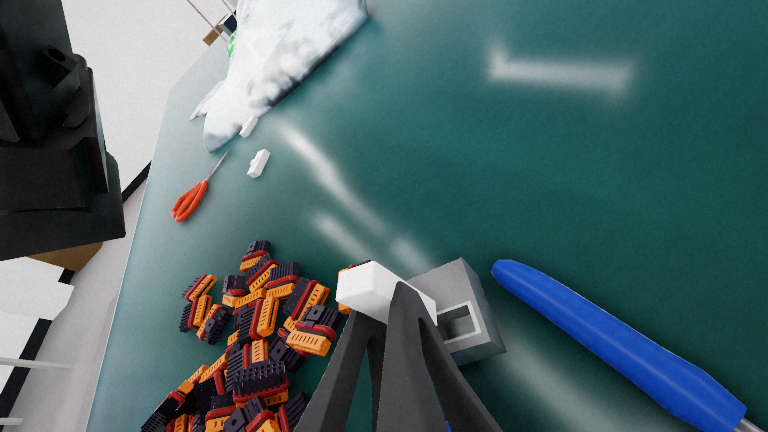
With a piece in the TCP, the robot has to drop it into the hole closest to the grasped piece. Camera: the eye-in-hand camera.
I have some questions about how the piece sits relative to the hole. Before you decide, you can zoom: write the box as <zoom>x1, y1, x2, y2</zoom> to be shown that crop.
<zoom>300, 202, 530, 432</zoom>
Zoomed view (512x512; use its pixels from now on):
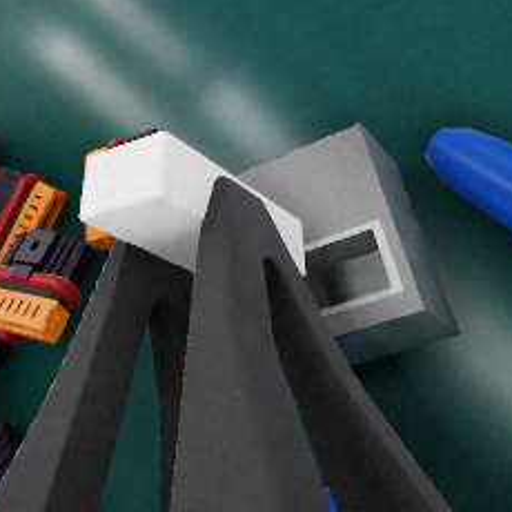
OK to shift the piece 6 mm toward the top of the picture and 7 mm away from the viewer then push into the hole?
Not yet. That move goes the wrong way. Swing the piece's rear end 5 deg toward the viewer, pivoting on its leading end. Twist it 9 deg anticlockwise, as seen from its rear end. Shift the piece 6 mm toward the top of the picture and 7 mm toward the viewer. Then guide it straight in.
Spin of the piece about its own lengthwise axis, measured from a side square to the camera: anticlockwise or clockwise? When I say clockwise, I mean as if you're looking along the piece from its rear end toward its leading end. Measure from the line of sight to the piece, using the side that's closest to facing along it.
Anticlockwise
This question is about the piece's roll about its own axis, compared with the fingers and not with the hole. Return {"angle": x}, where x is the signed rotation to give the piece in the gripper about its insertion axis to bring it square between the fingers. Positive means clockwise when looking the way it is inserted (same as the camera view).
{"angle": -8}
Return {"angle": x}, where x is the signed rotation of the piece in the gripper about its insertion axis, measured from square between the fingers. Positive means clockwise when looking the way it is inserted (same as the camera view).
{"angle": 8}
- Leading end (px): (268, 257)
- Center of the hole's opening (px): (341, 270)
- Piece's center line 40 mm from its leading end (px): (149, 191)
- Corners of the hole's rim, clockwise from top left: (295, 255), (372, 228), (392, 287), (310, 313)
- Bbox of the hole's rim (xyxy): [295, 228, 392, 313]
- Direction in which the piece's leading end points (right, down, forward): [0.60, 0.51, 0.62]
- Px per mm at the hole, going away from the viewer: 4.3
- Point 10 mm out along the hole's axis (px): (324, 259)
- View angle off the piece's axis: 35 deg
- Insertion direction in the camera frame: [0.54, 0.49, 0.68]
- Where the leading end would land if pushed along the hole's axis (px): (303, 277)
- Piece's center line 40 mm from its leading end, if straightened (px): (162, 197)
